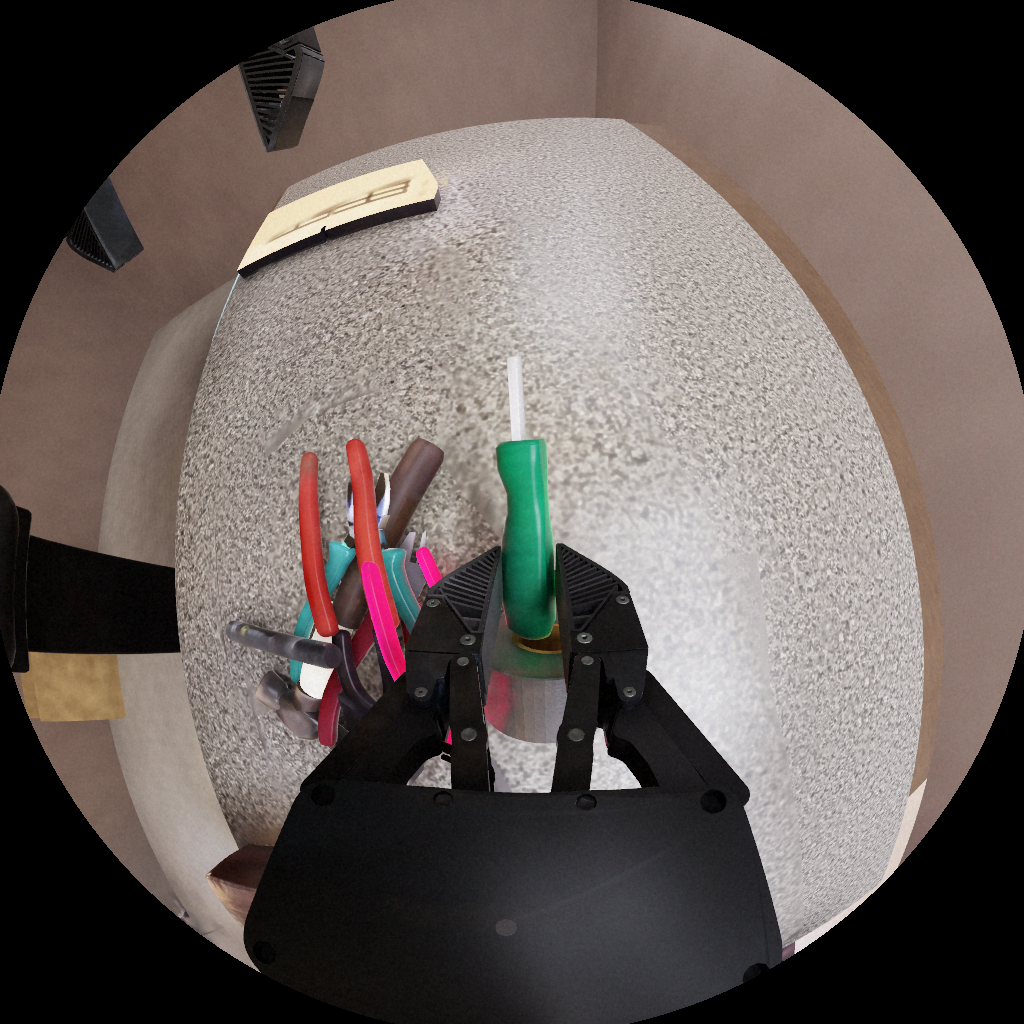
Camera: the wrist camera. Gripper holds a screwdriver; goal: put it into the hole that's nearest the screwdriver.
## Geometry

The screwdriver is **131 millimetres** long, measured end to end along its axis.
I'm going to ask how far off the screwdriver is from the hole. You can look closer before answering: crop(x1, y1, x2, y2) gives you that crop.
crop(420, 470, 640, 690)
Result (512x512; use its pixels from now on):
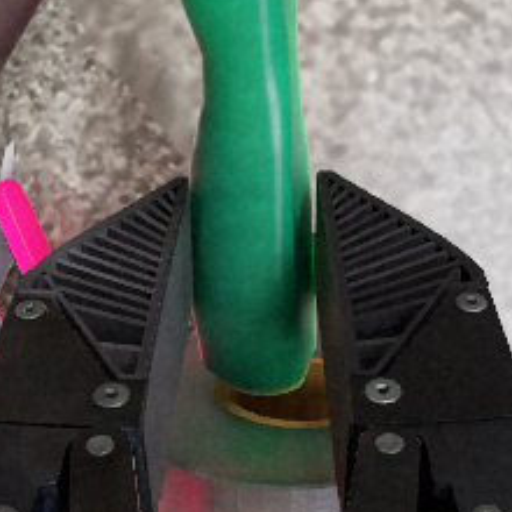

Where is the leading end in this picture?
(264, 382)

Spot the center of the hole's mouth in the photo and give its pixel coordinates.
(295, 389)

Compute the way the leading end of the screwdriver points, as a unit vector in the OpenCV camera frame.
[0.07, 0.97, 0.22]

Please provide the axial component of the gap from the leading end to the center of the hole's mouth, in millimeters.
2.1

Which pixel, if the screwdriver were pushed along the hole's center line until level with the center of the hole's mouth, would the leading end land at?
(265, 390)

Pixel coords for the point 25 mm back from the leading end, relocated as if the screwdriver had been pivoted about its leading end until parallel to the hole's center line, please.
(259, 275)

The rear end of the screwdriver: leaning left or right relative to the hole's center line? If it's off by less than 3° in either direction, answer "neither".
neither

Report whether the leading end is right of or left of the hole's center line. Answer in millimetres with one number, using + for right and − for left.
-6.5

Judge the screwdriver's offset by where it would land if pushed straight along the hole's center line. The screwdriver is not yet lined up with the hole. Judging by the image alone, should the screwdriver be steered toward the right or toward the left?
Toward the right

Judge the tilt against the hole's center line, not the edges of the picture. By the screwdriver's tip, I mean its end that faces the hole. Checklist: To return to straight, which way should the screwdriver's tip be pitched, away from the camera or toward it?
The tip should be pitched 4° toward the camera.

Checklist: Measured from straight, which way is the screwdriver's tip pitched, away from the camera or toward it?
The tip is pitched 4° away from the camera.

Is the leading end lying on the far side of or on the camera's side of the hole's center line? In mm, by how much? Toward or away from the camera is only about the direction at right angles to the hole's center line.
0.2 mm to the far side

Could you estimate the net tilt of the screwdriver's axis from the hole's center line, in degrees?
4
